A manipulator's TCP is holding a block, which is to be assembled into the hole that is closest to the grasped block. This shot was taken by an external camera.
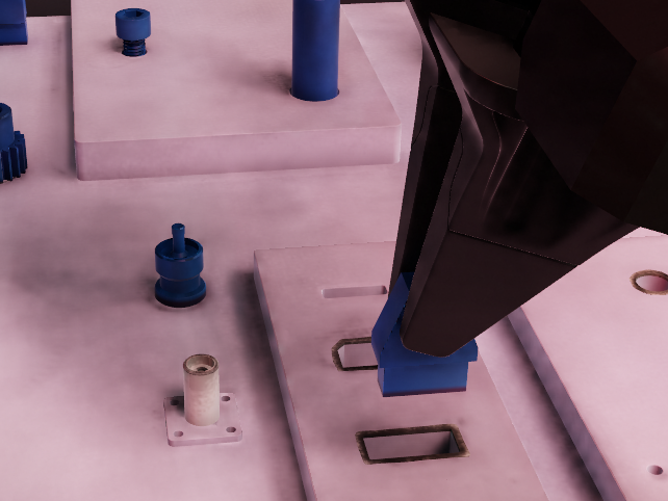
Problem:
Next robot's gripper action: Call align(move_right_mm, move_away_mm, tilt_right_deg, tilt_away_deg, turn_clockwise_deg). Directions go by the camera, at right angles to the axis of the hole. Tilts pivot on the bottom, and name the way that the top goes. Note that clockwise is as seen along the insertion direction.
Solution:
align(-1.4, 1.6, 0, 0, -1)
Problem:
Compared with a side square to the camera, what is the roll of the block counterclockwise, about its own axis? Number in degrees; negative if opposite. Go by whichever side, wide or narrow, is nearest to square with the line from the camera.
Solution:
15
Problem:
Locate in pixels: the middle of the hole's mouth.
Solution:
[411, 444]
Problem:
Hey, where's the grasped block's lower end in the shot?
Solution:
[421, 385]
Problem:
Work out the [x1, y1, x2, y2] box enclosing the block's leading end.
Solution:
[377, 374, 466, 397]
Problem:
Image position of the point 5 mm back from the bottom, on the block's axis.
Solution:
[422, 366]
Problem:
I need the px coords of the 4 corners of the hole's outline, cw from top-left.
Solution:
[361, 435], [451, 428], [461, 452], [369, 460]
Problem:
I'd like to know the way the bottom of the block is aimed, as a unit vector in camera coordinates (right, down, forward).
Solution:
[0.00, 0.86, 0.50]
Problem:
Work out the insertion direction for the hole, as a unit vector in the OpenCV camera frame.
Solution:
[0.00, 0.86, 0.51]
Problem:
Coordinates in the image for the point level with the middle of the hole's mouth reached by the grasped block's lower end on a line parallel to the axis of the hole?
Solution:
[416, 448]
